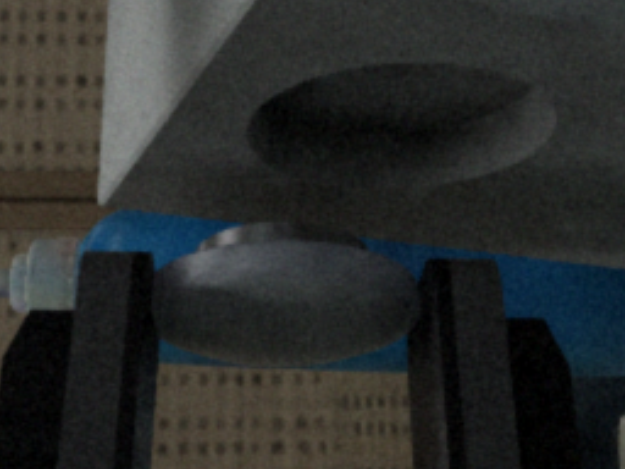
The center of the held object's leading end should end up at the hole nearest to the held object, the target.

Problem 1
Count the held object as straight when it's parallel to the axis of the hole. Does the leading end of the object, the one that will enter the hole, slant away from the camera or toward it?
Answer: away
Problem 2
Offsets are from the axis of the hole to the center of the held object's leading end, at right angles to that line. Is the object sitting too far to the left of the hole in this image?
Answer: Yes
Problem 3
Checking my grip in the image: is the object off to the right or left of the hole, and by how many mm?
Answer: Left, 12.8 mm
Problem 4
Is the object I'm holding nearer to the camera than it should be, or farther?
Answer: It's farther than it should be.
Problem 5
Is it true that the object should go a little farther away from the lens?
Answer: No
